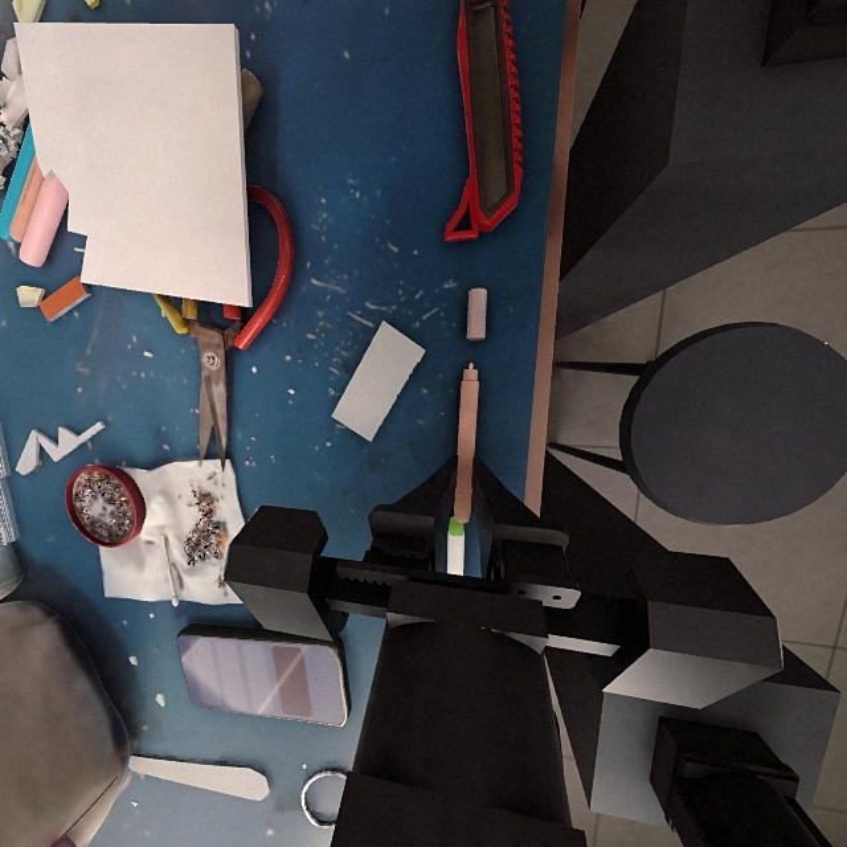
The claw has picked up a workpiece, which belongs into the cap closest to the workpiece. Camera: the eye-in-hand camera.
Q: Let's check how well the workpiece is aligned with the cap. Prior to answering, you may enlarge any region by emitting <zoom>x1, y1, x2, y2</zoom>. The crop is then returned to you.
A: <zoom>410, 300, 550, 440</zoom>
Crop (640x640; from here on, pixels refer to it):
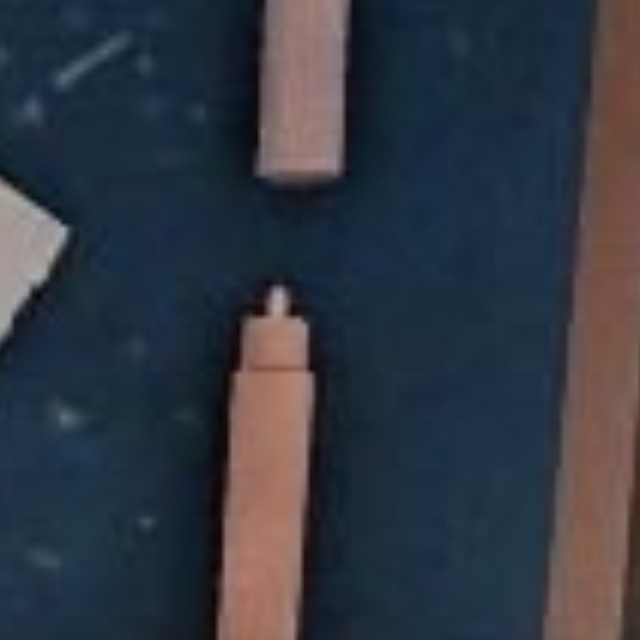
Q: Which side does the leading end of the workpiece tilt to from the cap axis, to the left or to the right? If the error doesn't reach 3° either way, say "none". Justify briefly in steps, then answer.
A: Leading end at [278, 288]
30 mm back along its center line: [265, 499]
If it were straight, that would be at [269, 499]
The difference has a component of 3.9 px to the left
At about 6.98 px/mm, that's 3.9 / 6.98 = 0.6 mm
Its back end leans asin(0.6 / 30) = 1° that way, so its leading end points to the right
Answer: none
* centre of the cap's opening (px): [298, 177]
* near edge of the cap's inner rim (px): [299, 172]
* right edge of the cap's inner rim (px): [334, 177]
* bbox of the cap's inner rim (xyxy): [263, 172, 334, 183]
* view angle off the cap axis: 81°
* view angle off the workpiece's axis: 79°
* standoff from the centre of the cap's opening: 14.8 mm
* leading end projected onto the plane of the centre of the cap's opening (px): [282, 180]
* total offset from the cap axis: 3.0 mm
